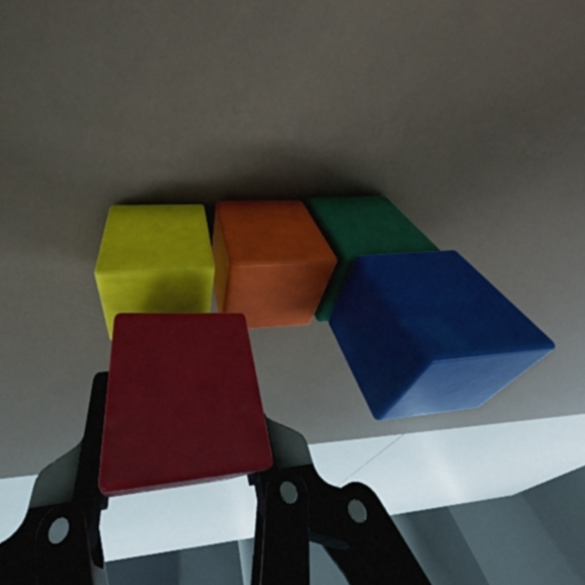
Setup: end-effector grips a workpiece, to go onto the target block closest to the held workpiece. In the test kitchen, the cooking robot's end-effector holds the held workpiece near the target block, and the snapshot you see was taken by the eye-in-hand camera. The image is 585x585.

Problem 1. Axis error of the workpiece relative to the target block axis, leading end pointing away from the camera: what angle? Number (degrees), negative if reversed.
-11
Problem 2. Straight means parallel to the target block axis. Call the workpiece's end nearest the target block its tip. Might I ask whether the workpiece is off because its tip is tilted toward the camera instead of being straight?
Yes
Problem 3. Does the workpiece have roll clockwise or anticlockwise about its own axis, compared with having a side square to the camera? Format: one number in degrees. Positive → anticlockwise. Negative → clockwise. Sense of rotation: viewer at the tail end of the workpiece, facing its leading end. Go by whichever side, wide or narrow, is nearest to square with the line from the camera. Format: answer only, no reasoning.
-9
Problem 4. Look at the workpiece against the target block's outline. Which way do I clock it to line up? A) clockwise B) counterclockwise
B
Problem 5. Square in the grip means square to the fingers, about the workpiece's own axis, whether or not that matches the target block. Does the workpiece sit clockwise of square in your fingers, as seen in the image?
Yes
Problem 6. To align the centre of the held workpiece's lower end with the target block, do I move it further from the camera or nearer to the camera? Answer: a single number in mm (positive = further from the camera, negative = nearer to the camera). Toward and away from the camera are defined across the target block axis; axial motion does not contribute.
-2
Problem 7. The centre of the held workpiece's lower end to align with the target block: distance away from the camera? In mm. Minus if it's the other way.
-2
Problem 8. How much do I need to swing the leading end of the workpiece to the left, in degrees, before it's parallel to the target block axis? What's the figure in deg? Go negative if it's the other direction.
-1
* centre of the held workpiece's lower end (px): [174, 337]
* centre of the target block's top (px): [158, 308]
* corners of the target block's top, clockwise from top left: [93, 273], [215, 268], [208, 335], [109, 342]
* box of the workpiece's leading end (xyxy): [113, 310, 245, 359]
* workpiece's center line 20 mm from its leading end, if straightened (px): [175, 383]
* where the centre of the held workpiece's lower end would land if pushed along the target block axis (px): [173, 310]
